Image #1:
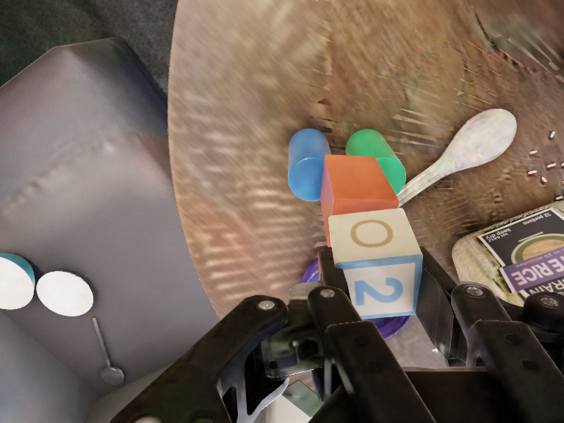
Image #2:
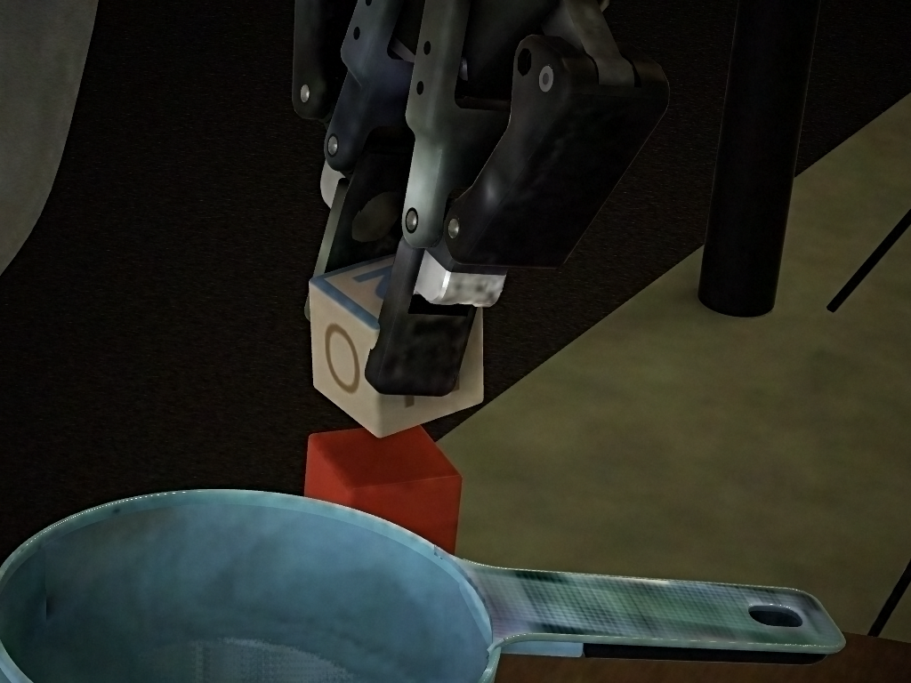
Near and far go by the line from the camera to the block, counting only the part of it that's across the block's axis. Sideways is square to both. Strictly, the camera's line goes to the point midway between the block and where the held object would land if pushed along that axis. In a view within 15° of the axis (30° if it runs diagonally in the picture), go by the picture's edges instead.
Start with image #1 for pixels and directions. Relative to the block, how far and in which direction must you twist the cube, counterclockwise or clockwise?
Twist it 11° clockwise.
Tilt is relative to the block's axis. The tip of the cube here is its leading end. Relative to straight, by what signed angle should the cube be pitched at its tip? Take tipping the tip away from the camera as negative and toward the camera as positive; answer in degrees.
-6°
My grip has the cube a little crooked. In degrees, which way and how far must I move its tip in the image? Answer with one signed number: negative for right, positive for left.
2°
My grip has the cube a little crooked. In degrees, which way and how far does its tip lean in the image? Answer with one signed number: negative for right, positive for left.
-2°
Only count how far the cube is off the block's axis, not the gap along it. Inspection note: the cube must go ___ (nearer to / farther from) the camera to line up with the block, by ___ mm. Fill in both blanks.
Farther from, 2.9 mm
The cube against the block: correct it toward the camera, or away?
away
